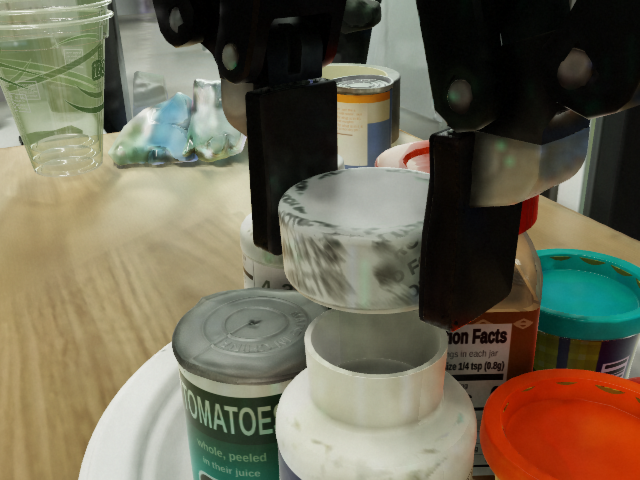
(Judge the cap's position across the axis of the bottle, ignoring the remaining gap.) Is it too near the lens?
No
